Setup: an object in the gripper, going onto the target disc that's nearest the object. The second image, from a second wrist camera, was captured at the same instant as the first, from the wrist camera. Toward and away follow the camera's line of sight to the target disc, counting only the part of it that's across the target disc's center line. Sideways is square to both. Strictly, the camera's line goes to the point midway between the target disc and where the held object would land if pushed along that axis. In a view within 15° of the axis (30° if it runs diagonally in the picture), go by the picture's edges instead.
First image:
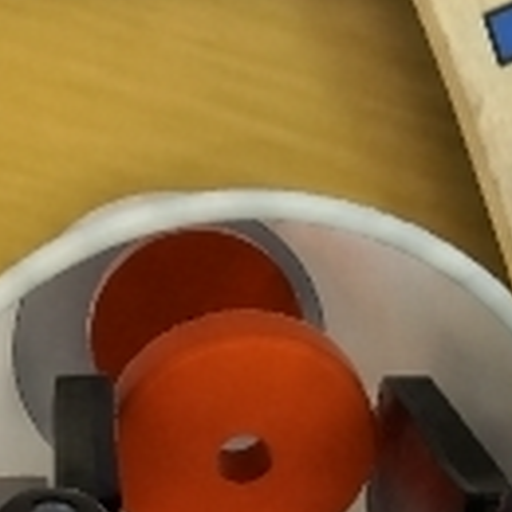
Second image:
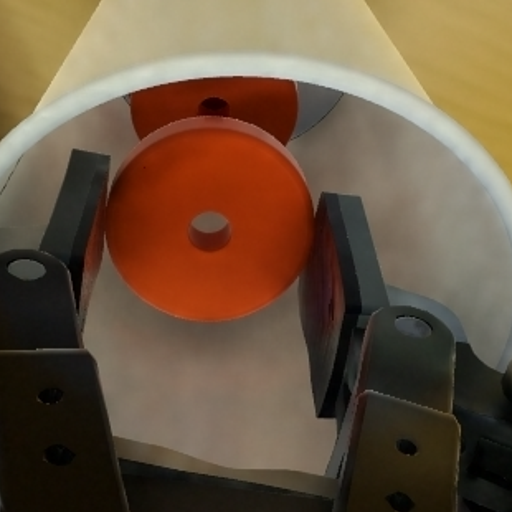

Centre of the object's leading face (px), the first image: (235, 422)
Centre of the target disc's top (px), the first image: (197, 337)
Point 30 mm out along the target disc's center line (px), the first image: (219, 389)
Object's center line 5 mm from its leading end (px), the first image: (239, 441)
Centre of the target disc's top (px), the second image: (214, 114)
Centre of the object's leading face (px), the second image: (209, 210)
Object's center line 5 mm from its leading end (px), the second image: (209, 221)
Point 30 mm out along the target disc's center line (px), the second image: (213, 189)
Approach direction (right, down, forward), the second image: [0.02, -0.60, 0.80]
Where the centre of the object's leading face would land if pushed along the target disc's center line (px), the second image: (210, 106)
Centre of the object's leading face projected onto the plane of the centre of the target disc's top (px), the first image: (203, 348)
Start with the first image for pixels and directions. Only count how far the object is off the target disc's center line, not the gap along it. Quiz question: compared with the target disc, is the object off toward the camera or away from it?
Away from it
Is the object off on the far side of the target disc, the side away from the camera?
Yes
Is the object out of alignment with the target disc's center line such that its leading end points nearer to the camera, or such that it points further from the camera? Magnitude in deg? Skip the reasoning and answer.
11° nearer
